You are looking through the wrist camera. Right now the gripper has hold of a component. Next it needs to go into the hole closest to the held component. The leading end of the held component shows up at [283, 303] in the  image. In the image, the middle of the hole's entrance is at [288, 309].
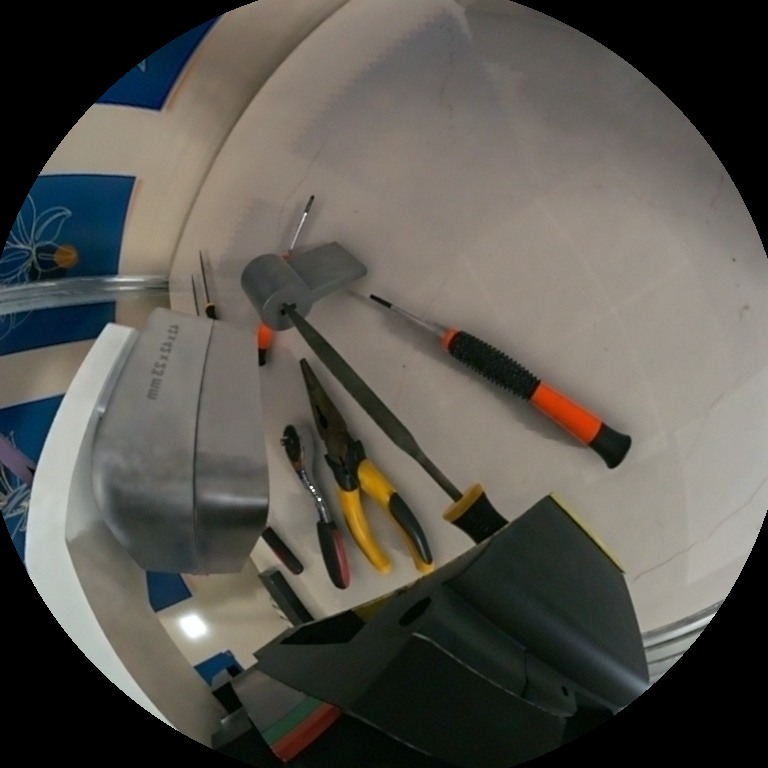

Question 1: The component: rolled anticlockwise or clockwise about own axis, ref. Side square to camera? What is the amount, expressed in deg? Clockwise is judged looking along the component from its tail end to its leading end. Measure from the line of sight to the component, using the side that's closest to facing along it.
Unclear from this view: somewhere between 24° clockwise and 5° anticlockwise. I'd look again from closer, or from another side.

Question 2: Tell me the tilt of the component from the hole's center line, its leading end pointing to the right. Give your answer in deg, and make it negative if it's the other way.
-3

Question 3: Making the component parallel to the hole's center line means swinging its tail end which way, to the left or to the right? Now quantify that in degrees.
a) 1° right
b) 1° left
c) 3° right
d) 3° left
d

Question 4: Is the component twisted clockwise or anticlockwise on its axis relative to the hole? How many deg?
Can't tell exactly from this view: somewhere between 6° clockwise and 24° anticlockwise. I'd look again from closer, or from another side.

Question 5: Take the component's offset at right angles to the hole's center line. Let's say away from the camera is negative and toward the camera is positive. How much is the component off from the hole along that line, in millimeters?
+10 mm

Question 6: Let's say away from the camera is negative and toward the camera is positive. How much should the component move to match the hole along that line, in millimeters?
-10 mm

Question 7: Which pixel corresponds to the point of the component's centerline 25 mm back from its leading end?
[309, 334]

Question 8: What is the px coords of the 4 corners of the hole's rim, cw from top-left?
[279, 310], [295, 302], [297, 308], [281, 316]

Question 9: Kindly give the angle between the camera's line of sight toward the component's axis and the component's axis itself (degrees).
46°

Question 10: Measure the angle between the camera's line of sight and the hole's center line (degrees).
47°

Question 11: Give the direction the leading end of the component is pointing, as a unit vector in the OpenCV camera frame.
[-0.65, -0.69, 0.31]

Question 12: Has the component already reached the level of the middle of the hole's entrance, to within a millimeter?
no

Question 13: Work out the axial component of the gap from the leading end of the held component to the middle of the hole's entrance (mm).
4 mm

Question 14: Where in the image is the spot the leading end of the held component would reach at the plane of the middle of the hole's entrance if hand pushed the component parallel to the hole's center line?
[280, 299]

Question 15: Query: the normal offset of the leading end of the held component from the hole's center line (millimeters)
10 mm
